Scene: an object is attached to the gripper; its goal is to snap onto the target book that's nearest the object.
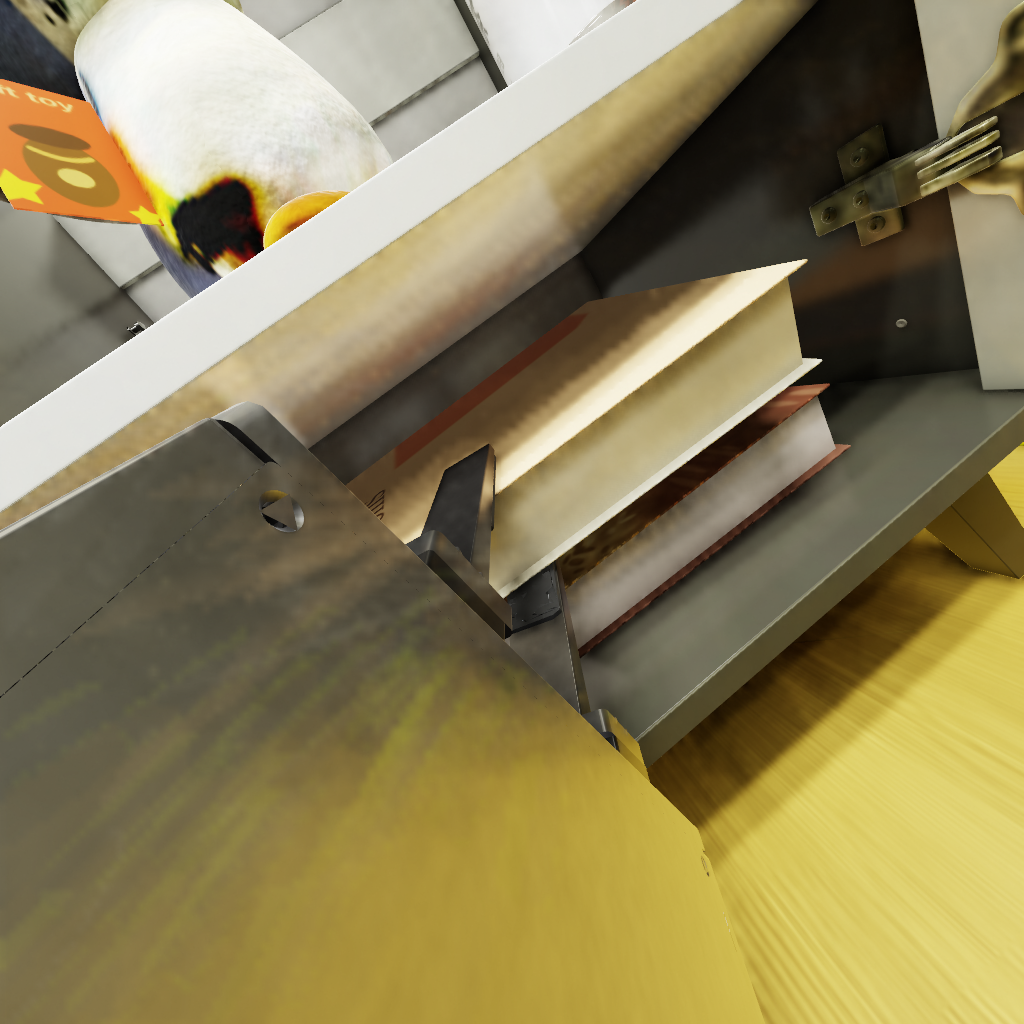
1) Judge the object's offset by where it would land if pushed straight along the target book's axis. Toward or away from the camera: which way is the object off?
Toward the camera
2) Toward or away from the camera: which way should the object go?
Away from the camera
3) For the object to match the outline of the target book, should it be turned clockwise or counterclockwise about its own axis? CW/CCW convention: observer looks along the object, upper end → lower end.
Counterclockwise
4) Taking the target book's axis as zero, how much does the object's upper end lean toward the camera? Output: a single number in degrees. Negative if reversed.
11
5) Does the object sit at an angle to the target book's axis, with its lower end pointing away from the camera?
Yes
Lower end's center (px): (521, 474)
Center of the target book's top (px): (562, 505)
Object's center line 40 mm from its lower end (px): (483, 420)
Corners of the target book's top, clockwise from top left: (412, 574), (644, 399), (831, 381), (401, 711)
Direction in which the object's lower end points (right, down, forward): [0.53, 0.69, 0.49]
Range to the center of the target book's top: 26.9 cm
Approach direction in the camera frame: [0.56, 0.77, 0.32]
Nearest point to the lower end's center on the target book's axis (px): (529, 456)
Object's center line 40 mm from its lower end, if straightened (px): (482, 418)
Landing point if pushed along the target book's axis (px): (558, 527)
